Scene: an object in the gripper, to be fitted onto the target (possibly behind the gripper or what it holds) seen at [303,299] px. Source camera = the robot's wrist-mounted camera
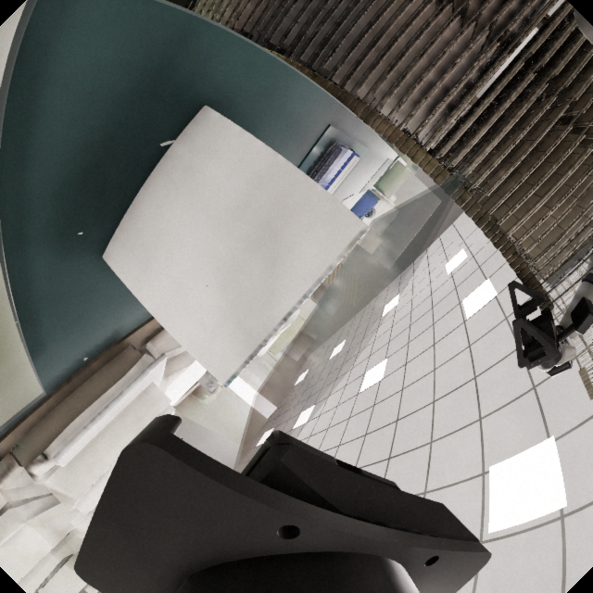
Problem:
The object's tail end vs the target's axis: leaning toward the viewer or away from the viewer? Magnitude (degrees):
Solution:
Away, 5°

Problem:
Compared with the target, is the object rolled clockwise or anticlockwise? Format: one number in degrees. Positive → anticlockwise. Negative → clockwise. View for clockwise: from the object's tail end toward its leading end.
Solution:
-7

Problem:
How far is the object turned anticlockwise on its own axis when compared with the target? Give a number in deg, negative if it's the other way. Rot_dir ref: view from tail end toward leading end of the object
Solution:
-7

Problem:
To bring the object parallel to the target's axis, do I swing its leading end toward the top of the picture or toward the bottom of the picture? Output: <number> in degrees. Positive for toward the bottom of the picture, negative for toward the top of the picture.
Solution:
-8
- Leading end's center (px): (320, 328)
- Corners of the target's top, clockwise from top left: (353, 242), (371, 227), (224, 390), (270, 335)
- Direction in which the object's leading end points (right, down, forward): [-0.83, -0.55, -0.07]
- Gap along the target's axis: 23.7 mm
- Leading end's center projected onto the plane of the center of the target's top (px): (296, 307)
